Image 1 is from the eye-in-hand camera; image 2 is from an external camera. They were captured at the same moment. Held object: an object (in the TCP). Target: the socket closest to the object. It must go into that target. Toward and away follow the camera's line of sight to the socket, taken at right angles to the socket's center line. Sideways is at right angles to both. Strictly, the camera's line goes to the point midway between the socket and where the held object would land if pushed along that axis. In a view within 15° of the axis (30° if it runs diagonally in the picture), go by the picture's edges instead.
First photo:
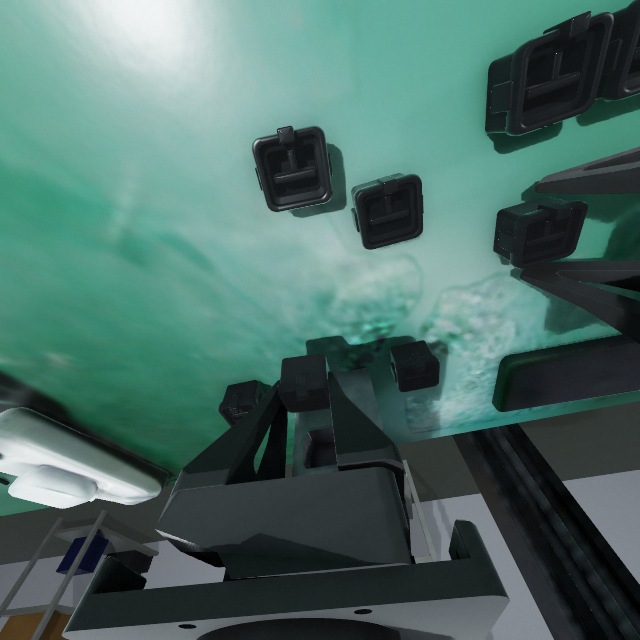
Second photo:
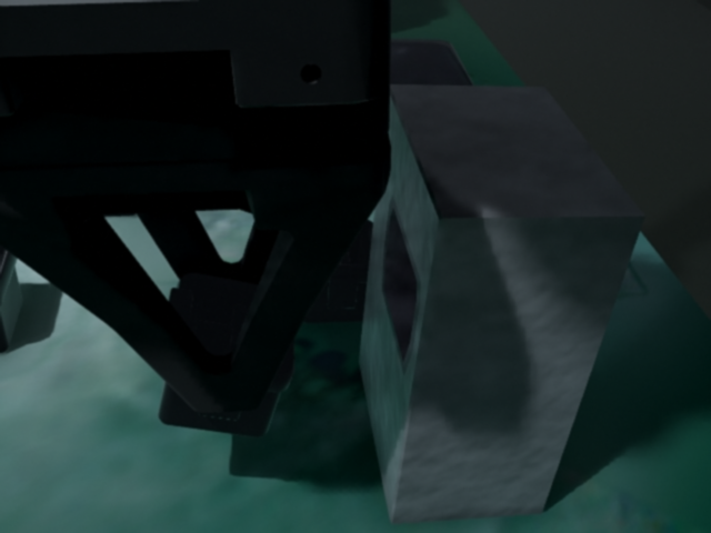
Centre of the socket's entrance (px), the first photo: x=328, y=445
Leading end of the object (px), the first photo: x=311, y=394
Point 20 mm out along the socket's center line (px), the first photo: x=320, y=428
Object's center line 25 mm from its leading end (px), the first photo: x=303, y=375
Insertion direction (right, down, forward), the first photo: [0.24, 0.79, 0.56]
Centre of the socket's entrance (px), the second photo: x=398, y=284
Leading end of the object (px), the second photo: x=284, y=364
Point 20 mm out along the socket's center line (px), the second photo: x=313, y=286
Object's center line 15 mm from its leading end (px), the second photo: x=223, y=354
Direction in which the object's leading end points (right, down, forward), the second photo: [0.96, 0.19, 0.22]
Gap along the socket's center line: 26.5 mm
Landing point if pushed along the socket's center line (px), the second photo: x=392, y=360
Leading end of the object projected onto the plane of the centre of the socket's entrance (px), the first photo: x=321, y=417

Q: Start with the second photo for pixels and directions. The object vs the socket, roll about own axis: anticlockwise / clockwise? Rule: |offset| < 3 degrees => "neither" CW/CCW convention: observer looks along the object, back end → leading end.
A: neither

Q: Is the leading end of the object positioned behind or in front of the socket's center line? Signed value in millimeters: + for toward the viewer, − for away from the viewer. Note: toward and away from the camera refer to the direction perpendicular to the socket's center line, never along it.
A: -10.9

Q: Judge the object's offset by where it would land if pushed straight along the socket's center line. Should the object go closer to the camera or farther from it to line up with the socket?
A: Closer

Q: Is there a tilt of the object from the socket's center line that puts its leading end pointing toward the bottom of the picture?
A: Yes

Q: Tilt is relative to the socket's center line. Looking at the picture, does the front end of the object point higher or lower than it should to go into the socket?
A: lower

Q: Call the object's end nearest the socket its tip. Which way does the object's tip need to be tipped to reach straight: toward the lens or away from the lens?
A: Toward the lens, by 5.4°.

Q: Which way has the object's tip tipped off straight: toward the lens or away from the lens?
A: Away from the lens, by 5.4°.

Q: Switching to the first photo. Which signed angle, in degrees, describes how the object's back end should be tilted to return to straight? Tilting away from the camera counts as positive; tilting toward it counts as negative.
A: +12.6°

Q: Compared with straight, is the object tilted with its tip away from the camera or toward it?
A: It's tilted with its tip away from the camera.
